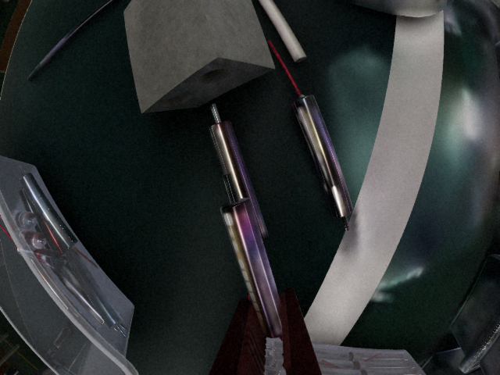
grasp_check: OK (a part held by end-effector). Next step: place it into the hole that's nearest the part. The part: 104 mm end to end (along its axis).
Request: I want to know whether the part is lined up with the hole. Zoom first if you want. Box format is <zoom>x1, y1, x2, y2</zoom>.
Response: <zoom>100, 30, 410, 340</zoom>
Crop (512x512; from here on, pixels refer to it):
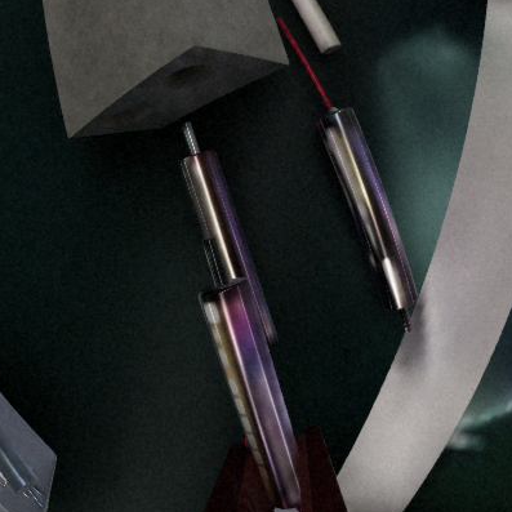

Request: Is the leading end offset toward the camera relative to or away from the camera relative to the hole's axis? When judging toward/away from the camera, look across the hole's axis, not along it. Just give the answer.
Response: Away

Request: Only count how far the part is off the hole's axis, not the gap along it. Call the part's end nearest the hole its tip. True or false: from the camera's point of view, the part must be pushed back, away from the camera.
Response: False

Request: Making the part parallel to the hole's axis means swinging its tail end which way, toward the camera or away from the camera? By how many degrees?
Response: 3.9° away

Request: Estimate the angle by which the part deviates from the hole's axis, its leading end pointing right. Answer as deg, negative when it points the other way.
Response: -0.5
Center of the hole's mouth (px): (189, 77)
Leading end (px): (208, 238)
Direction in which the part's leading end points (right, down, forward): [-0.28, -0.95, -0.10]
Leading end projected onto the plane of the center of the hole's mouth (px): (166, 89)
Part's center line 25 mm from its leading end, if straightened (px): (240, 344)
